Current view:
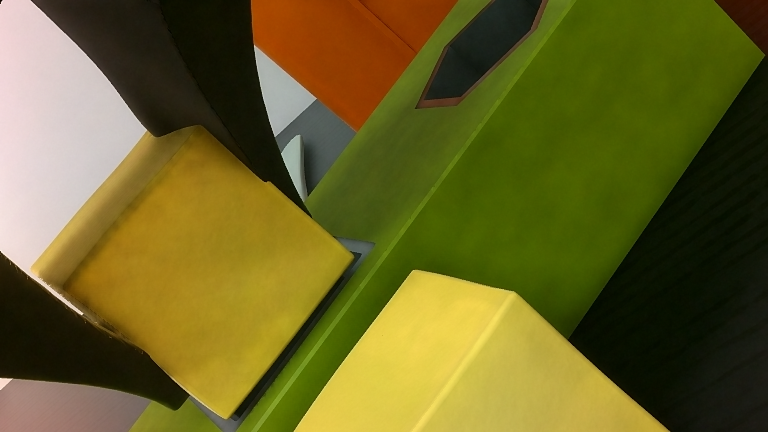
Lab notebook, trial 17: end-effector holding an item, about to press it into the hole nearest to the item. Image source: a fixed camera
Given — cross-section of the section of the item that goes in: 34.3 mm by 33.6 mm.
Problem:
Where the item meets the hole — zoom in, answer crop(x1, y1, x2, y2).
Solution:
crop(10, 2, 440, 432)
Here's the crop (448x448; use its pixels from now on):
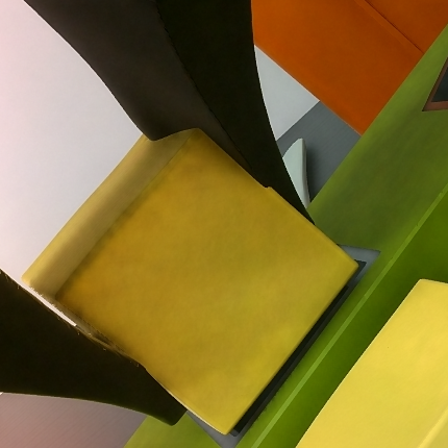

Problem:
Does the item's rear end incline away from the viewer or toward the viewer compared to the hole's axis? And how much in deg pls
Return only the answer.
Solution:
toward, 4°

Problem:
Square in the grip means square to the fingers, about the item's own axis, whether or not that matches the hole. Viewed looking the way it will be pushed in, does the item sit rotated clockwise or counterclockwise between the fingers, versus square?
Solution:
clockwise

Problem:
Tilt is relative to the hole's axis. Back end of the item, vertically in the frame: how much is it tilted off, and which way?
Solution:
2°, up

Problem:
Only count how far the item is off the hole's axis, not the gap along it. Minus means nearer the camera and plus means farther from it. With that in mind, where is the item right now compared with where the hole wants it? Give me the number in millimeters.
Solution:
-4.2 mm

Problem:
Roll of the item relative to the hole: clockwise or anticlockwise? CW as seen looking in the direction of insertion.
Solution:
anticlockwise

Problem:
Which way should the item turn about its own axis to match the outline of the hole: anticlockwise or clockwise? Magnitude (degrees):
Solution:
clockwise, 2°

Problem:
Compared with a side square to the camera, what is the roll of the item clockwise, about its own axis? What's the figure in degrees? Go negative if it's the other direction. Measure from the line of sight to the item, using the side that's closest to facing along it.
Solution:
-6

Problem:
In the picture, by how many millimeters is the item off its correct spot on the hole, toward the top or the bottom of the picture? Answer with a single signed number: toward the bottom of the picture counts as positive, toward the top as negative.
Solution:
+1.4 mm

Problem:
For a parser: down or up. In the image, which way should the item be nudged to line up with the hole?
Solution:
up

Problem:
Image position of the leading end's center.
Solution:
(260, 334)

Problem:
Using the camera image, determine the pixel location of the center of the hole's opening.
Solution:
(273, 334)

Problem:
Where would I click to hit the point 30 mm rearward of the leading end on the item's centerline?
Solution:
(126, 221)

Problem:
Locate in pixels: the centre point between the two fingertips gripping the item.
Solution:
(209, 298)

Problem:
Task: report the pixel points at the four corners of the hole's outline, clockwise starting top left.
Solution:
(304, 246), (367, 262), (235, 439), (190, 397)

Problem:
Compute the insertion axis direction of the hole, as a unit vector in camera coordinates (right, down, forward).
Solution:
[0.72, 0.61, 0.32]

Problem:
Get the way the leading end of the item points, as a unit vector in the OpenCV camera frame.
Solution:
[0.67, 0.64, 0.37]

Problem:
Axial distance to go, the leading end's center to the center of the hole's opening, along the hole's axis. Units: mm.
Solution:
3.1 mm

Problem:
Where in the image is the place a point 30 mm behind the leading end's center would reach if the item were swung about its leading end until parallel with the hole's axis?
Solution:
(119, 226)

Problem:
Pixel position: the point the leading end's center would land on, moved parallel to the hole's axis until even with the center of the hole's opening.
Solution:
(274, 345)
